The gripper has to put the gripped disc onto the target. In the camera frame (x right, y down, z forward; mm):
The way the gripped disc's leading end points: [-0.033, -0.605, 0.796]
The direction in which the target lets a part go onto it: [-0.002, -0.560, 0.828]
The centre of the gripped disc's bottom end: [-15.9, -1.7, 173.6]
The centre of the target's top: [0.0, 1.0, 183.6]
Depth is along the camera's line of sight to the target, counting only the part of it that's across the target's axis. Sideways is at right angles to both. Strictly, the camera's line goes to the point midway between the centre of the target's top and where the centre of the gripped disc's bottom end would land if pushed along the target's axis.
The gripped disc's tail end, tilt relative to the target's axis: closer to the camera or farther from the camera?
farther
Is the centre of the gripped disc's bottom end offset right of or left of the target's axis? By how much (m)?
left, 0.016 m
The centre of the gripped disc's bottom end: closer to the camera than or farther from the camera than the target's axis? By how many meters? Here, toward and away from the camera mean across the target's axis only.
closer, 0.007 m
